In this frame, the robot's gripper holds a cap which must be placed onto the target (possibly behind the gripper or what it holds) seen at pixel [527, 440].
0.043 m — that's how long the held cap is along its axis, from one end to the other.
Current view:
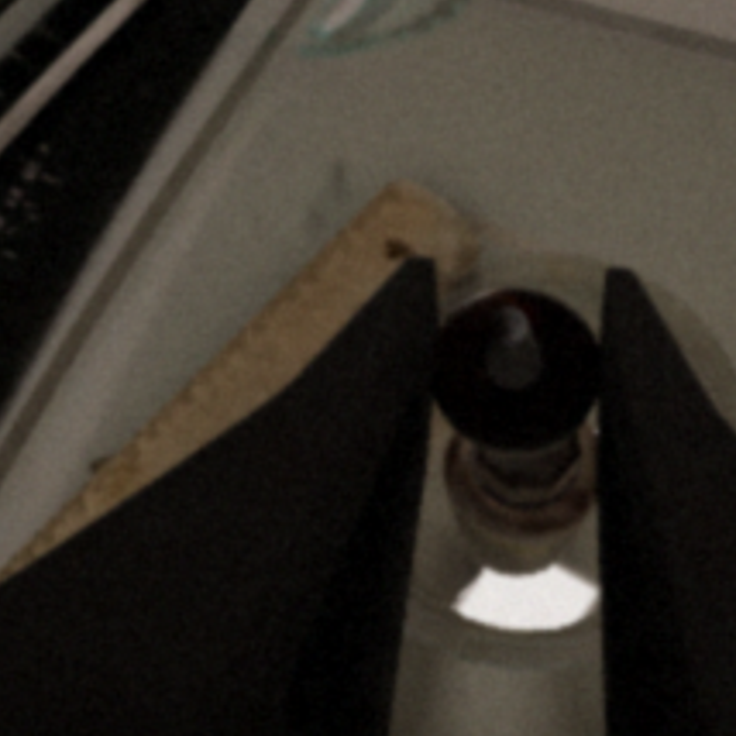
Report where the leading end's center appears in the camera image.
(517, 383)

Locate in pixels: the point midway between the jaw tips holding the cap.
(519, 299)

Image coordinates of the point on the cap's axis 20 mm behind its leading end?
(513, 360)

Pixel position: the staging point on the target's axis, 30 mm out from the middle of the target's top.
(532, 375)

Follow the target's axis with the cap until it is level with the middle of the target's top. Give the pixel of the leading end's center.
(516, 413)

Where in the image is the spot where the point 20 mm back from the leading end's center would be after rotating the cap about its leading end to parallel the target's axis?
(519, 328)

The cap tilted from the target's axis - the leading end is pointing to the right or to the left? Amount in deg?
1° right

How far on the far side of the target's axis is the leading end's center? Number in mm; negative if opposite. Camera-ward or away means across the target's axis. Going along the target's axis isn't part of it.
4

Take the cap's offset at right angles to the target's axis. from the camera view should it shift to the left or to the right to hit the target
to the right

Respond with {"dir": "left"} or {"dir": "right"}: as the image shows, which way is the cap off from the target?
{"dir": "left"}

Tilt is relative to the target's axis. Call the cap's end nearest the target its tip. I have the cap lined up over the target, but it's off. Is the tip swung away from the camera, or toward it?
Away from the camera.

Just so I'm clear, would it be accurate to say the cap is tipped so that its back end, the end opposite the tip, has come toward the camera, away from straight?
Yes
